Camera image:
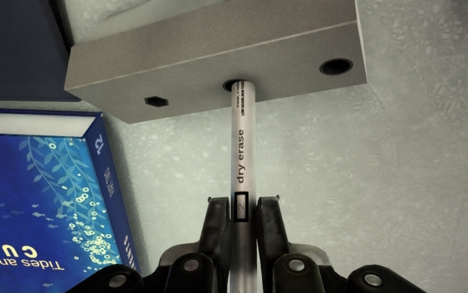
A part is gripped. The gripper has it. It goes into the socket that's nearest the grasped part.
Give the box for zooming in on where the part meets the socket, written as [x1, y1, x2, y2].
[180, 40, 290, 150]
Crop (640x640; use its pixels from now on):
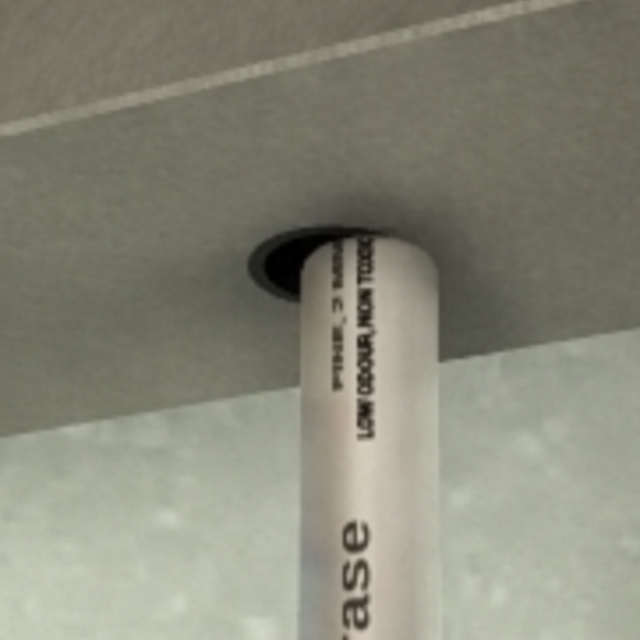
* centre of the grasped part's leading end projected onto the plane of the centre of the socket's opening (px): (369, 239)
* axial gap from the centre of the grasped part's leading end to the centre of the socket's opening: 2.0 mm
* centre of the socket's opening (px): (333, 268)
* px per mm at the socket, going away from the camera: 6.1
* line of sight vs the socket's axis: 62°

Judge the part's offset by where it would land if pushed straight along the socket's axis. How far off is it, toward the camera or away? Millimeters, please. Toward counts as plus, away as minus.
+4.6 mm

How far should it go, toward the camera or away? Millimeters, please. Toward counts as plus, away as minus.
-4.6 mm
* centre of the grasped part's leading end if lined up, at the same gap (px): (332, 291)
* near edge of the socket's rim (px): (332, 233)

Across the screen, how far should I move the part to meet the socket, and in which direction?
2.8 mm to the left

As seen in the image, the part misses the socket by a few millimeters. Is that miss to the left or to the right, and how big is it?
To the right, 2.8 mm
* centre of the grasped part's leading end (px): (369, 263)
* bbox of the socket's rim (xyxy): [263, 233, 403, 300]

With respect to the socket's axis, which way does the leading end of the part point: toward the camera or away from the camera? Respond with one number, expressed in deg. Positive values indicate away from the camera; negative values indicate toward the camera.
-1
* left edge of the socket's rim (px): (263, 267)

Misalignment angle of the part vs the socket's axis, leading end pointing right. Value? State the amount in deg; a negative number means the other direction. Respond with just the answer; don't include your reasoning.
0
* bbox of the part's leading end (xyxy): [302, 230, 436, 293]
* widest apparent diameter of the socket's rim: 139 px
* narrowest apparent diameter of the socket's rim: 66 px
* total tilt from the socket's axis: 1°
